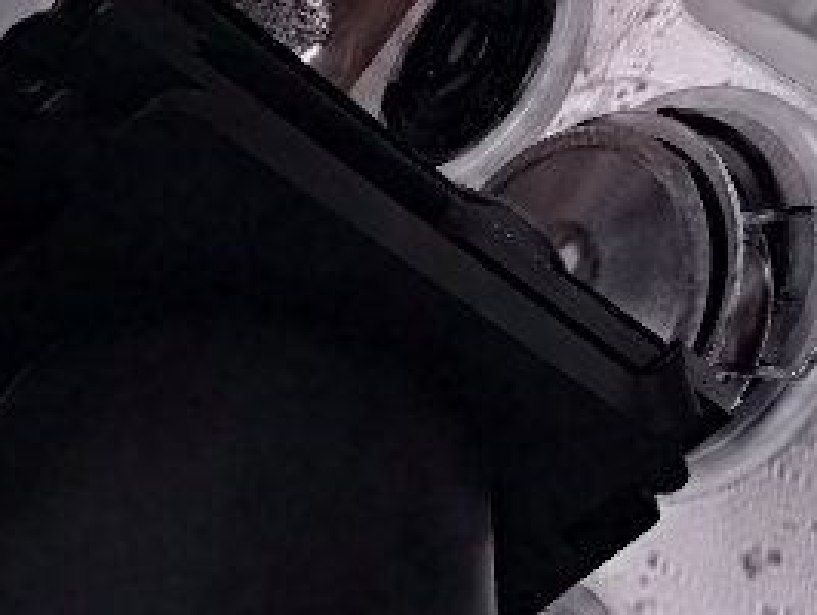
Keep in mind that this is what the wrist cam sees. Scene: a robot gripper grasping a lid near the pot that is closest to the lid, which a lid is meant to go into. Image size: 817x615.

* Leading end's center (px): (548, 288)
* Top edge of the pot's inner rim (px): (649, 118)
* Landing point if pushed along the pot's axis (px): (564, 296)
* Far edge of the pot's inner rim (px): (472, 232)
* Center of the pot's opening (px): (570, 280)
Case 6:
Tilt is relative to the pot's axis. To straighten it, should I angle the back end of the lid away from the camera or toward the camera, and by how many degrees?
Away from the camera, 3 degrees
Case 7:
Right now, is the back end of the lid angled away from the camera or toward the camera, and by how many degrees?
Toward the camera, 3 degrees
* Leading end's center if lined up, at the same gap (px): (554, 272)
